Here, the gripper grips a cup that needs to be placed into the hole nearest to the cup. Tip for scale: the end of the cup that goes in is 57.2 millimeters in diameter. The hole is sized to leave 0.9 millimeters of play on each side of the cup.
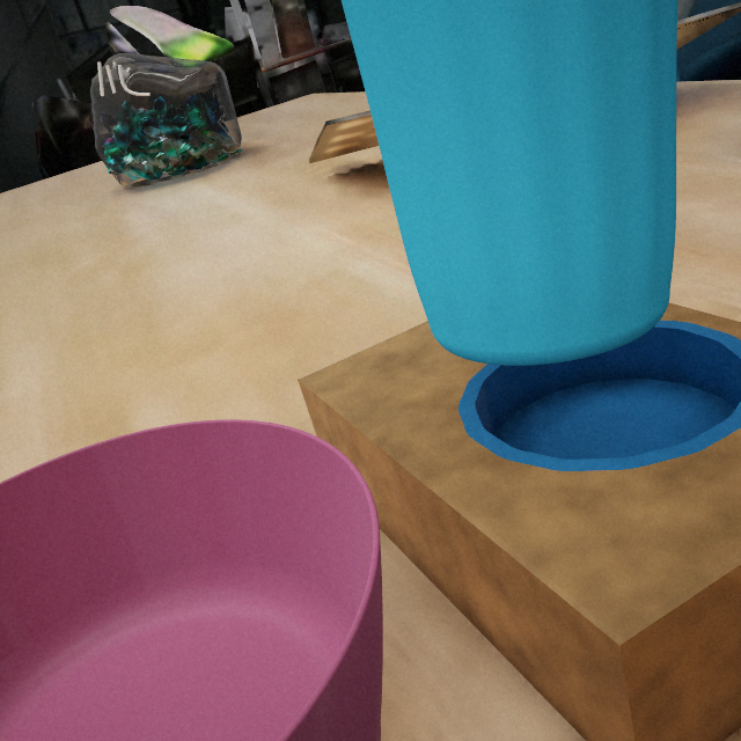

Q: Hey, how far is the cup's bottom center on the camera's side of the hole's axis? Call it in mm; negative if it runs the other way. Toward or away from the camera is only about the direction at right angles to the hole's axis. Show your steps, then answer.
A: Bottom at (547,326), hole at (604,384)
Gap along the axis ≈ 12.4 mm
Pushed straight in, it lands at (555,372)
Its miss has a component of 18.6 px further from the camera
Scale that way ≈ 2.05 px/mm
Offset = 18.6 / 2.05 = 9.1 mm
Answer: -9.1

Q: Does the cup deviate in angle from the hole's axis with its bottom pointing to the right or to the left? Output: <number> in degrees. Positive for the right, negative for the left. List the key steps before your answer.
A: Bottom at (547,326)
50 mm back along its center line: (519,106)
If it were straight, that would be at (510,111)
The difference has a component of 9.8 px to the right
At about 4.91 px/mm, that's 9.8 / 4.91 = 2.0 mm
Its back end leans asin(2.0 / 50) = 2° that way, so its bottom points to the left
Answer: -2

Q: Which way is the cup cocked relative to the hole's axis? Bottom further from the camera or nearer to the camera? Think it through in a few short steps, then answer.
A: If it were straight, the cup would be seen about 65° from end-on
It's seen about 70° from end-on
Its back end leans 70 - 65 = 5° further from the camera, so its bottom points nearer to the camera
Answer: Nearer

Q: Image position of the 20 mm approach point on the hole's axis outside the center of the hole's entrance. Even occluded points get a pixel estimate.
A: (592,304)

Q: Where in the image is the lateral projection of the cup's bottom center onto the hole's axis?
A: (597,335)

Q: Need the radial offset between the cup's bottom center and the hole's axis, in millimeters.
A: 13.8 mm
